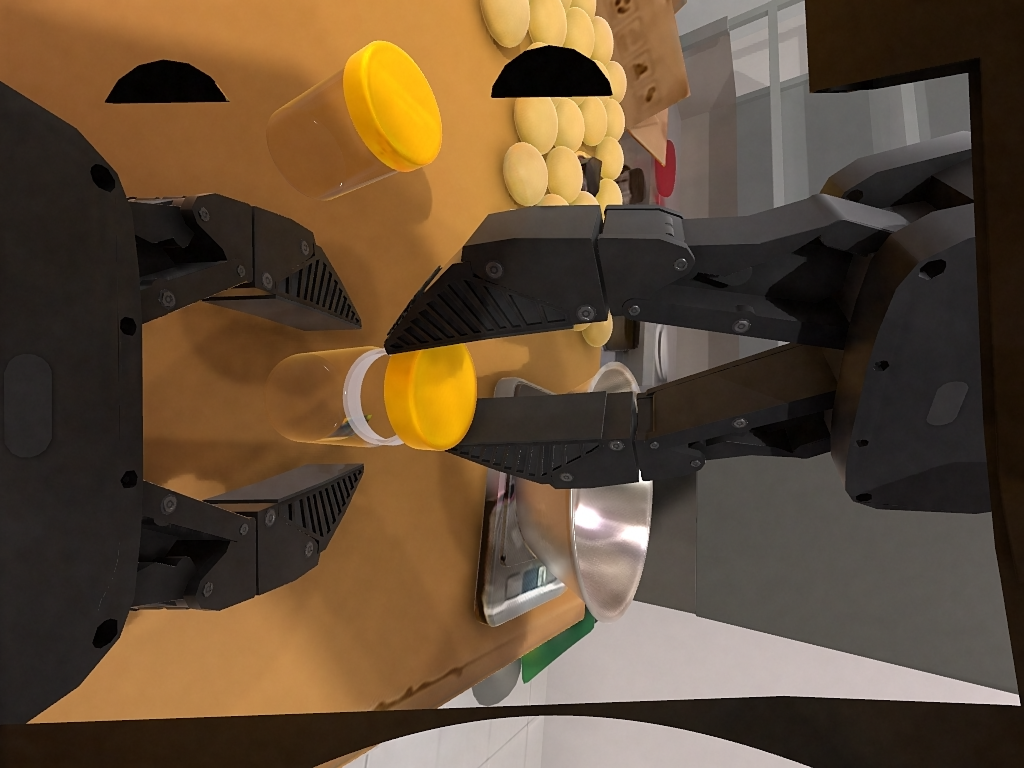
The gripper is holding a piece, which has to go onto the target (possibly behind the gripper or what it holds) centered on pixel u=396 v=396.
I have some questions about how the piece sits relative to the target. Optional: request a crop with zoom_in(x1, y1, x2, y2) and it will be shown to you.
zoom_in(270, 270, 490, 490)
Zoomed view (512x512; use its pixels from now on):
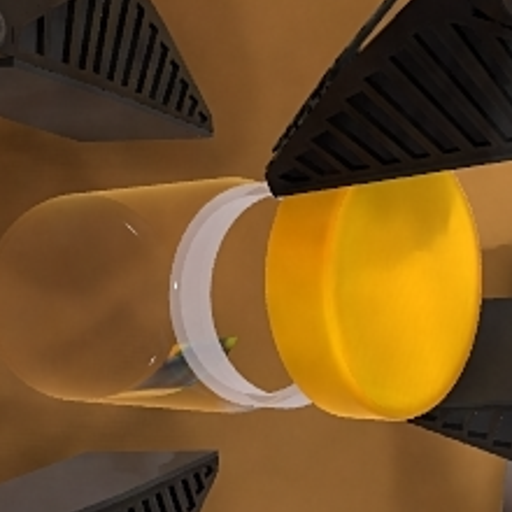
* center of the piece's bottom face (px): (355, 279)
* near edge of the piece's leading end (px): (258, 280)
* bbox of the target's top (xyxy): [201, 181, 371, 406]
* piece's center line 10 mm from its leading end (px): (406, 278)
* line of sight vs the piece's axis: 53°
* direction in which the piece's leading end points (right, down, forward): [-0.90, 0.01, 0.43]
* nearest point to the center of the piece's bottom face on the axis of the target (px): (354, 293)
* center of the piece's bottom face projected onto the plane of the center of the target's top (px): (295, 280)

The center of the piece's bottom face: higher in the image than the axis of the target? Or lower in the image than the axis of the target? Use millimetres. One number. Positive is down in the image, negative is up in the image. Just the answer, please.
-2

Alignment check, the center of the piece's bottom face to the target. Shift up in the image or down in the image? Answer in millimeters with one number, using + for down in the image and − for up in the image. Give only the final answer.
2

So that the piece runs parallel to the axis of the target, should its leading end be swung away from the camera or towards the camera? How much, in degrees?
6° away

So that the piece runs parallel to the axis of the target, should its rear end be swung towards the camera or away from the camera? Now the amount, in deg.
6° towards

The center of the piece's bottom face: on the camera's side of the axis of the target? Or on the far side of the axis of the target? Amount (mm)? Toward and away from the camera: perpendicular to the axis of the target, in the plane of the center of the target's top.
0 mm

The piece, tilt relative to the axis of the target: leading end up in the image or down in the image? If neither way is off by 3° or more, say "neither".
neither

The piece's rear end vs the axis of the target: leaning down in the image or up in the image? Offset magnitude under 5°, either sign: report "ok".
ok
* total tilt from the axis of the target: 6°
